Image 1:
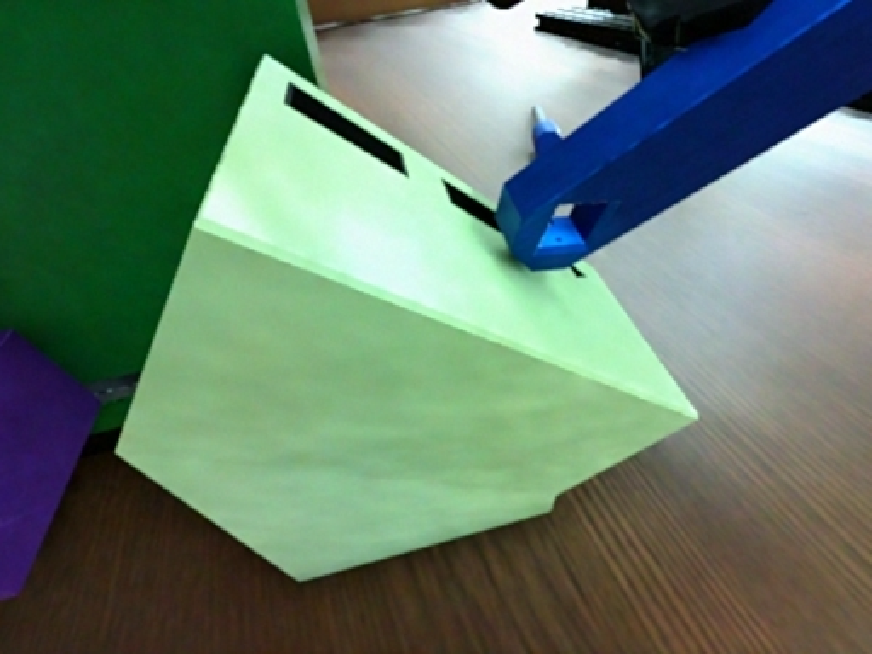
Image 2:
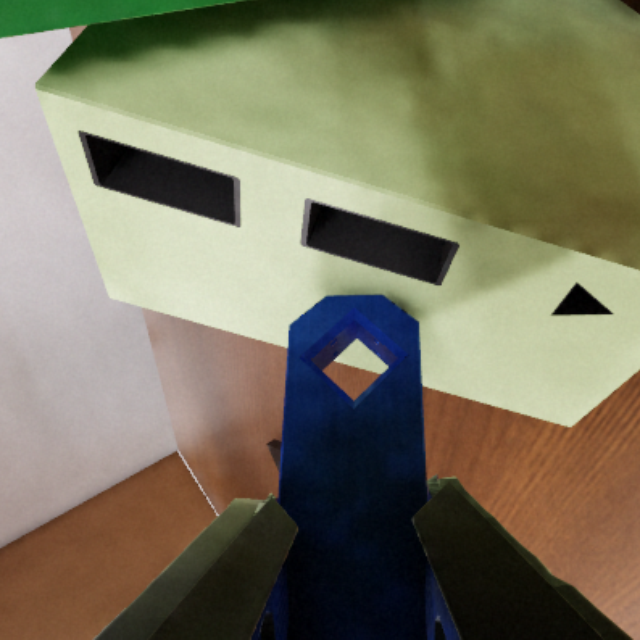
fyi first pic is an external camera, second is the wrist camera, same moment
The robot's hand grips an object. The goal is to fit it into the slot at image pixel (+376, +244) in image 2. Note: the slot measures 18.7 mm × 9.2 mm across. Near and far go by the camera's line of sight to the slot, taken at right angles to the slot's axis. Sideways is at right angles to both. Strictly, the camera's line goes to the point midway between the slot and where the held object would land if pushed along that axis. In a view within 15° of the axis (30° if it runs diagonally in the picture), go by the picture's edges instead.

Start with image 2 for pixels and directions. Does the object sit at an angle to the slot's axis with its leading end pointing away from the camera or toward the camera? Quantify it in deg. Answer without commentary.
4.3° toward

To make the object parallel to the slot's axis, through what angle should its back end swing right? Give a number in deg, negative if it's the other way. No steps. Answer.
-14.5

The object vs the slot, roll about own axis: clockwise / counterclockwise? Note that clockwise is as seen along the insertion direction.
counterclockwise

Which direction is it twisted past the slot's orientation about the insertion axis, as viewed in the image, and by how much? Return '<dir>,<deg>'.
counterclockwise,10.5

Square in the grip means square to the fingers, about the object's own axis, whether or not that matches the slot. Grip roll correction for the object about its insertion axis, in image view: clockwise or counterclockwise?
clockwise

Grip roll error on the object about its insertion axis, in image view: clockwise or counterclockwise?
counterclockwise

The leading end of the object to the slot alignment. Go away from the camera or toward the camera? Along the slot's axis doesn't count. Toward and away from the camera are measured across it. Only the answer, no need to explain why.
toward

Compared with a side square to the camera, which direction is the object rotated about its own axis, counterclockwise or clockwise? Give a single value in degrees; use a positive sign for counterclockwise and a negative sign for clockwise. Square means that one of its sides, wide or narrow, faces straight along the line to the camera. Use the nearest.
3.2

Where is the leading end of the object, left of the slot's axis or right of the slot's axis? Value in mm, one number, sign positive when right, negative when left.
-0.2

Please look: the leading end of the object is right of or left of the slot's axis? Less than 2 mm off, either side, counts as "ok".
ok
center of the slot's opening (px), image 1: x=485, y=214
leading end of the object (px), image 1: x=512, y=244
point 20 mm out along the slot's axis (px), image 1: x=563, y=122
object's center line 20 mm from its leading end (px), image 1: x=629, y=168
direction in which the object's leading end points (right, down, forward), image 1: [-0.77, 0.47, 0.42]
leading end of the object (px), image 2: x=356, y=307
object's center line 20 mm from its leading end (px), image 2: x=355, y=442
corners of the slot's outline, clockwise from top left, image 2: x=311, y=201, x=453, y=243, x=435, y=283, x=305, y=245
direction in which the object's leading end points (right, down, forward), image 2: [-0.04, -0.88, 0.48]
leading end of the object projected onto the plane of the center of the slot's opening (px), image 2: x=359, y=295
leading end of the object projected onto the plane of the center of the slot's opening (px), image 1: x=504, y=253

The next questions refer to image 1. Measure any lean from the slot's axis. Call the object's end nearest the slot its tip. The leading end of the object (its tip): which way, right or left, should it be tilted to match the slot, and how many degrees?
Right, 14.2°

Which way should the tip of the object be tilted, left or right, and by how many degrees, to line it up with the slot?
Right, 14.2 degrees
